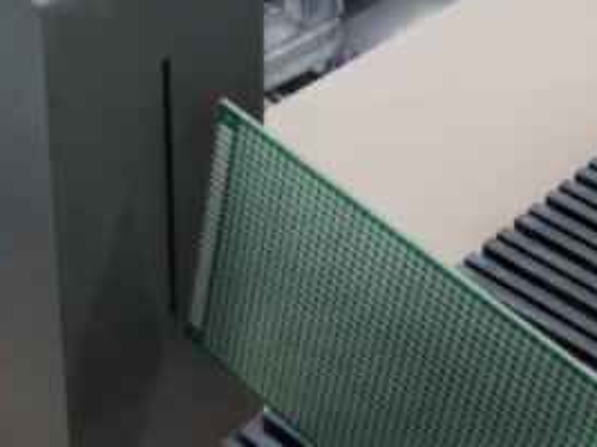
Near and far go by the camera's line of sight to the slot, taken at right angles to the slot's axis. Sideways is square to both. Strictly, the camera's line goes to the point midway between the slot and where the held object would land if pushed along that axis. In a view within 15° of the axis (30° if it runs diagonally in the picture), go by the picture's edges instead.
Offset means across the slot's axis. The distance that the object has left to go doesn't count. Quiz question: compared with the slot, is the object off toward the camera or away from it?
Away from it

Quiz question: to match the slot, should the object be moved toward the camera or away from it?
Toward it

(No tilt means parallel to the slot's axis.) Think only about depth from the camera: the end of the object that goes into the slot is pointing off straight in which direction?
Toward the camera

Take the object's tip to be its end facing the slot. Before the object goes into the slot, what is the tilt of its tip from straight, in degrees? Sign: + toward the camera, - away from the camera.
+8°

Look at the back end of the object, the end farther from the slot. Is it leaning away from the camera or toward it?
Away

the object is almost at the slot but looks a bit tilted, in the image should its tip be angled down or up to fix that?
its tip should be angled down.

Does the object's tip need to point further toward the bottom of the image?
Yes

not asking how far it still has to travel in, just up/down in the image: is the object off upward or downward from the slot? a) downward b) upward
a

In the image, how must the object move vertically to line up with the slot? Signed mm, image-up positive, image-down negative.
+0.9 mm

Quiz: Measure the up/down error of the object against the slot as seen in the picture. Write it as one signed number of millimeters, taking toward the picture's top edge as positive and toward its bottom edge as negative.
-0.9 mm
